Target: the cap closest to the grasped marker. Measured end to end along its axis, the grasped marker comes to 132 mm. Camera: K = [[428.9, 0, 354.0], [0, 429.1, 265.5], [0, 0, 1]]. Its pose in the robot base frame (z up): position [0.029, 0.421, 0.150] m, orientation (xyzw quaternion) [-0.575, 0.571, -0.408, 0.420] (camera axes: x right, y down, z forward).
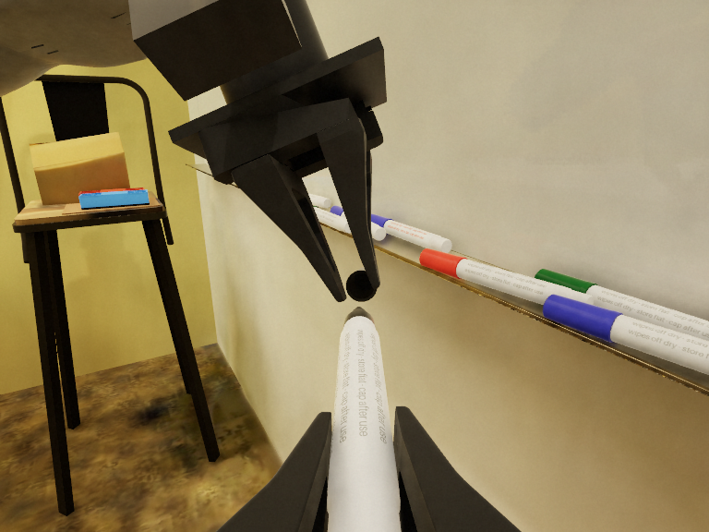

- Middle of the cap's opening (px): x=361, y=286
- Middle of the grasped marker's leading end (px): x=358, y=308
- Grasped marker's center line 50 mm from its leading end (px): x=360, y=357
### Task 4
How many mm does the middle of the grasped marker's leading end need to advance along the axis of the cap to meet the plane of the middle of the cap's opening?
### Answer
Can't tell exactly from nearly end-on: about 31 to 56 mm. A look from the side would help.
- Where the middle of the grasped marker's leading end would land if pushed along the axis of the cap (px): x=363, y=298
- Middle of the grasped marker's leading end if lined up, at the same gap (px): x=357, y=294
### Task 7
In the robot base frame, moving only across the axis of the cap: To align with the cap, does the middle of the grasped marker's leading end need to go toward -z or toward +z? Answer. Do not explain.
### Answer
+z
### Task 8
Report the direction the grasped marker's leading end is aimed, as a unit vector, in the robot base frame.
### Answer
[1.00, 0.01, -0.06]
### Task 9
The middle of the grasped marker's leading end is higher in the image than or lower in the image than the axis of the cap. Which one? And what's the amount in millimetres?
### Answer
Lower, 6.9 mm
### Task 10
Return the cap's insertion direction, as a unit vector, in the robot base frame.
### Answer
[0.97, -0.06, -0.25]
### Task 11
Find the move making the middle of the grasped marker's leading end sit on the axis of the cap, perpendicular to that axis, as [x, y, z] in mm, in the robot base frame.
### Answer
[1.8, 0.8, 6.7]
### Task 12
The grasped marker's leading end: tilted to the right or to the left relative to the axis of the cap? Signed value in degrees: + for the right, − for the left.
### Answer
-4
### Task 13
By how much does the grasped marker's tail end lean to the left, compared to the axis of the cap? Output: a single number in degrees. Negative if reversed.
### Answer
-4
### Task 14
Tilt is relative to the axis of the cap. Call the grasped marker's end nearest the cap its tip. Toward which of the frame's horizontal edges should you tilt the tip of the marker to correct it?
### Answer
Toward the bottom edge
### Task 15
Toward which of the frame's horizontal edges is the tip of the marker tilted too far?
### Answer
Toward the top edge
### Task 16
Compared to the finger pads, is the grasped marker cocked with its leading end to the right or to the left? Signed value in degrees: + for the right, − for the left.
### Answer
-1
